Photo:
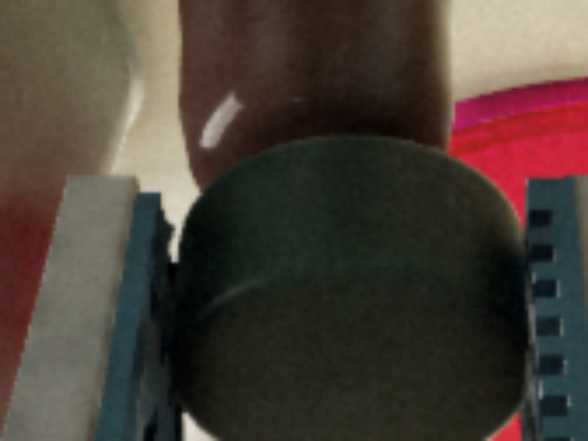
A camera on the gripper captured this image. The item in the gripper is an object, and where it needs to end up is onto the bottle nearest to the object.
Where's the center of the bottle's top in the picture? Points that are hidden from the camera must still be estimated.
[318, 182]
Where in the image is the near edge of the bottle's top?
[316, 110]
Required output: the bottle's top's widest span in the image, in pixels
219 px
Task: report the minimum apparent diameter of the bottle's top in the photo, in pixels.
134 px
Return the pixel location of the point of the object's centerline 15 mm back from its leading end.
[354, 385]
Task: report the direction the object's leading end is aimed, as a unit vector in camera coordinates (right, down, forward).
[-0.04, -0.79, 0.61]
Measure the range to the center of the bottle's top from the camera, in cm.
16.1 cm
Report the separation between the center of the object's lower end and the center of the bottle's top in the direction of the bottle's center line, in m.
0.011 m
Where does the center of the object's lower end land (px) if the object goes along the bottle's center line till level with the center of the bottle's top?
[351, 159]
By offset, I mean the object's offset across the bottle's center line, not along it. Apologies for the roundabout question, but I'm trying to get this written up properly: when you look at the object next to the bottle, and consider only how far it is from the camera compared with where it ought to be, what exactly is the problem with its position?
It's too close to the camera
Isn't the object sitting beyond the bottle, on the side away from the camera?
No
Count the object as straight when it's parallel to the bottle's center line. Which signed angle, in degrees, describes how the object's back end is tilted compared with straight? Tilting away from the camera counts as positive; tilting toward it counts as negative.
-4°
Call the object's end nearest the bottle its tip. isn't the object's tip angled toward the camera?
no
